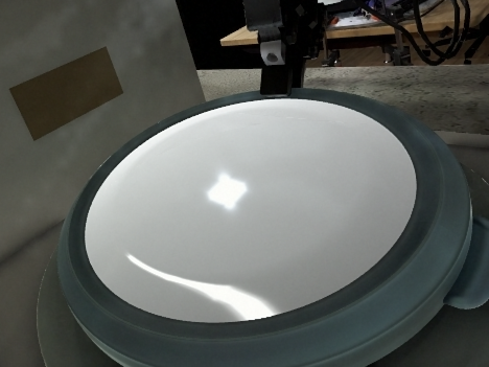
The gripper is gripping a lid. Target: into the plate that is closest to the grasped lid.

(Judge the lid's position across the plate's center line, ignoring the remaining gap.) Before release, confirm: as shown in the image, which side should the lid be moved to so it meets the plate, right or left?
Left

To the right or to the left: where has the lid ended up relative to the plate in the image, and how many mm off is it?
To the right, 4 mm

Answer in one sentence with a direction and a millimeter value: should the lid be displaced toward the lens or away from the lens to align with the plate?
It should be displaced 9 mm away from the lens.

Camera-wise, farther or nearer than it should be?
Nearer

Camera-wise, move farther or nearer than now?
Farther

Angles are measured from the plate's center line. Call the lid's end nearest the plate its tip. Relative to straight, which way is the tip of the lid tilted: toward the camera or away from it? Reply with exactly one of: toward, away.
away
